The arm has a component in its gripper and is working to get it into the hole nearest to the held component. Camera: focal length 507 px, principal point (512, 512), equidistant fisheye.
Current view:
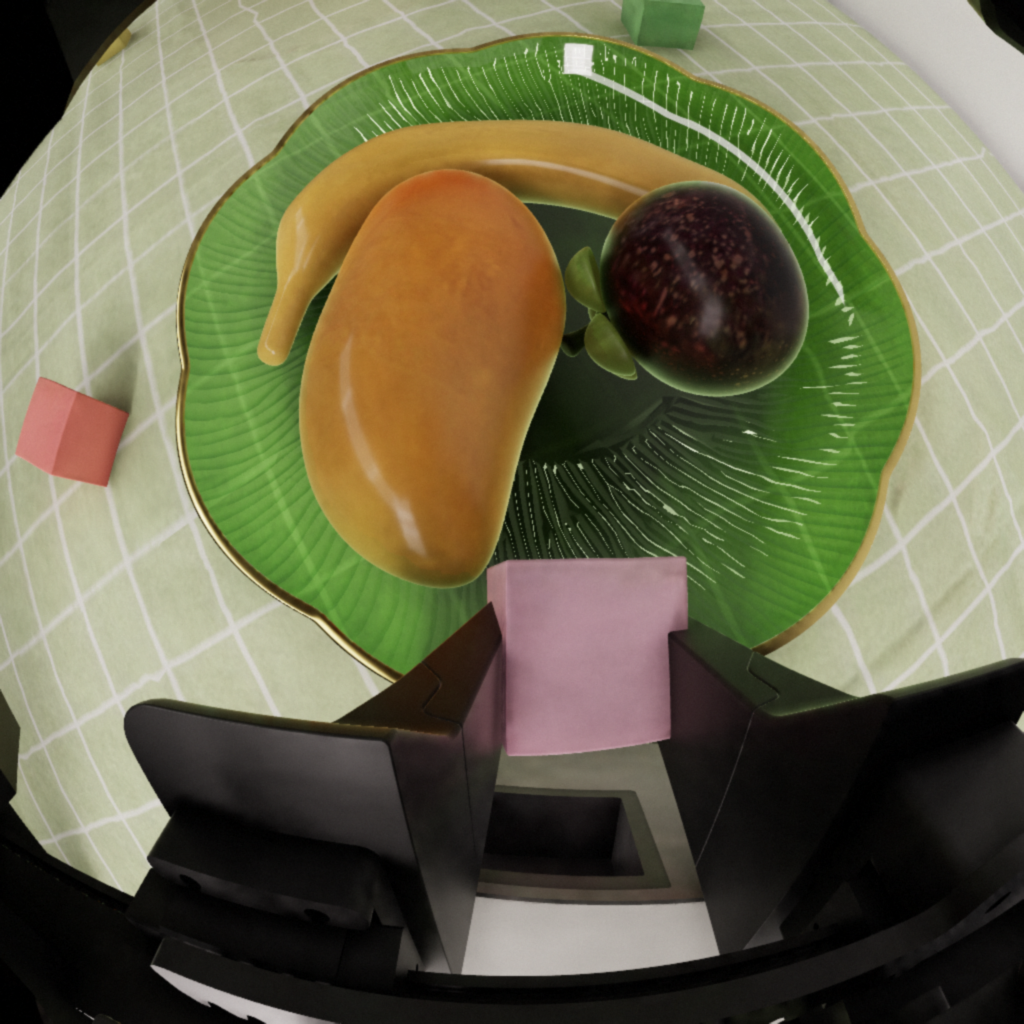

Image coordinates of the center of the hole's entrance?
(551, 829)
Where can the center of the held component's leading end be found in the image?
(576, 726)
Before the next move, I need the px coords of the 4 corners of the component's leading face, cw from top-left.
(489, 711), (625, 702), (687, 739), (505, 759)
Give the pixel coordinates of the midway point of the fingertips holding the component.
(563, 622)
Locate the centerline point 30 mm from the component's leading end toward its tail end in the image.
(575, 582)
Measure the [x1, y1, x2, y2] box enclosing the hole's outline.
[456, 788, 645, 876]
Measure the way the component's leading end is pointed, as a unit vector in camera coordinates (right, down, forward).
[0.02, 0.99, -0.15]
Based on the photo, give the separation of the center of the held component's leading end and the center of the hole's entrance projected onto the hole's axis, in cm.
2.37 cm
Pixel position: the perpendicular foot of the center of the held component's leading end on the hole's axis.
(562, 729)
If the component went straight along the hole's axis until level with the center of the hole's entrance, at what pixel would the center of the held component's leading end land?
(565, 825)
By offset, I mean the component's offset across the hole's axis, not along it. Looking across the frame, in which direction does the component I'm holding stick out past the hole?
To the right.
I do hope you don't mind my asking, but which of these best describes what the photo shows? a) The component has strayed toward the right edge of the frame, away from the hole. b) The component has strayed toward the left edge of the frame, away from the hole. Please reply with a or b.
a
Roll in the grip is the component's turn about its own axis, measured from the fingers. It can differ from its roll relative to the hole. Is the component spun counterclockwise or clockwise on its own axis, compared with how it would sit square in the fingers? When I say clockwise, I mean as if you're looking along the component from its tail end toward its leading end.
Counterclockwise
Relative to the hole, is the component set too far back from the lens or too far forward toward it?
Too far back from the lens, 2.5 mm.
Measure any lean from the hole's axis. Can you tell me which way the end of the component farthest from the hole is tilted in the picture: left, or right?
Left
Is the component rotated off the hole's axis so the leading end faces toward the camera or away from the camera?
Toward
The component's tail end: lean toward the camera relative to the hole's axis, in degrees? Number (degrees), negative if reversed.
-2.0
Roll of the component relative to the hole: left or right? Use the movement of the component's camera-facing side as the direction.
Right
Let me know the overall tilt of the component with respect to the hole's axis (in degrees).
6.0 degrees
